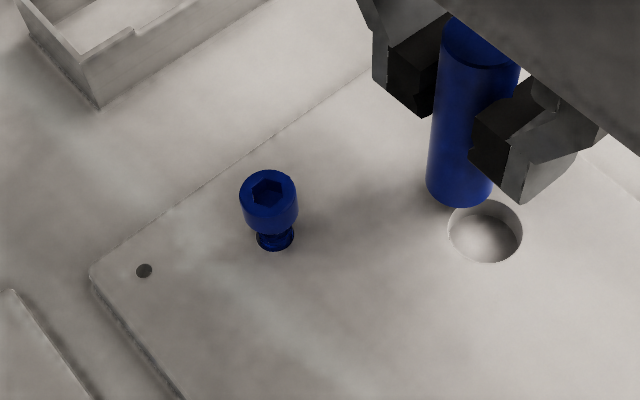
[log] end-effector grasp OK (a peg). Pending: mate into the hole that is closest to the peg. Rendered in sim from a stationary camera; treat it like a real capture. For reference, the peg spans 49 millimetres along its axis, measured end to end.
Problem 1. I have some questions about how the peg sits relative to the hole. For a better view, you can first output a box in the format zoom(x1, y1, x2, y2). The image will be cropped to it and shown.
zoom(260, 0, 600, 340)
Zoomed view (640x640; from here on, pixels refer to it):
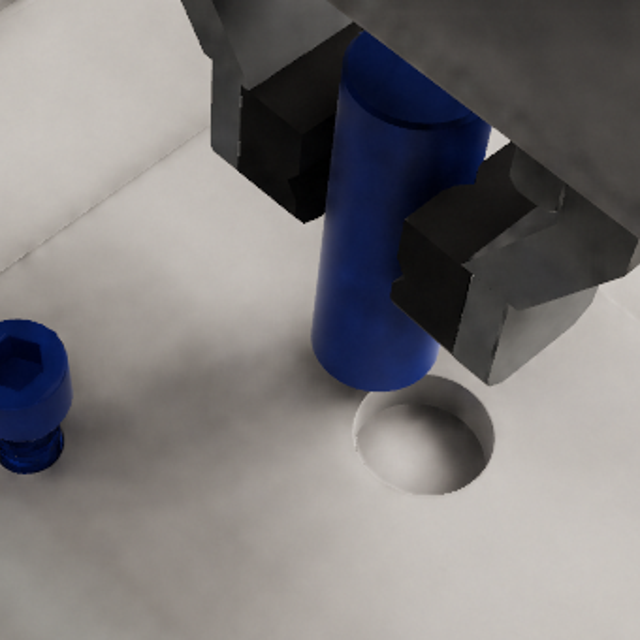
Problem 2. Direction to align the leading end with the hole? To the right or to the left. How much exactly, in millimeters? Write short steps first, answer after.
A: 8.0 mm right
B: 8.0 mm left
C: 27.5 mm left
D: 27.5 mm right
Leading end at (374, 340), hole at (423, 433)
Gap along the axis ≈ 4.7 mm
Pushed straight in, it lands at (371, 359)
Its miss has a component of 63.8 px to the left
Scale that way ≈ 8.01 px/mm
Offset = 63.8 / 8.01 = 8.0 mm
Answer: A
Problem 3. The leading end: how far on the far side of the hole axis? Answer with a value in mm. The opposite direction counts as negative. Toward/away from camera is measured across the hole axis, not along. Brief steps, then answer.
Leading end at (374, 340), hole at (423, 433)
Gap along the axis ≈ 4.7 mm
Pushed straight in, it lands at (371, 359)
Its miss has a component of 63.1 px further from the camera
Scale that way ≈ 6.76 px/mm
Offset = 63.1 / 6.76 = 9.3 mm
Answer: 9.3
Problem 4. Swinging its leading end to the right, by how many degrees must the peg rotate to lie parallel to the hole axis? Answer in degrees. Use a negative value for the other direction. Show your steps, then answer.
Leading end at (374, 340)
30 mm back along its center line: (401, 187)
If it were straight, that would be at (396, 194)
The difference has a component of 3.9 px to the right
At about 9.16 px/mm, that's 3.9 / 9.16 = 0.4 mm
Its top leans asin(0.4 / 30) = 1° that way, so its leading end points to the left
Answer: 1
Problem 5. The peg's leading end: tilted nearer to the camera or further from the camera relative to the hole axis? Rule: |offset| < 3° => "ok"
ok
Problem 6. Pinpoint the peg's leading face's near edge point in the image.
(364, 393)
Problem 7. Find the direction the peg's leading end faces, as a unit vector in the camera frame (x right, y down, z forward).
[0.04, 0.54, 0.84]
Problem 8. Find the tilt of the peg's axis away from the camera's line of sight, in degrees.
35°
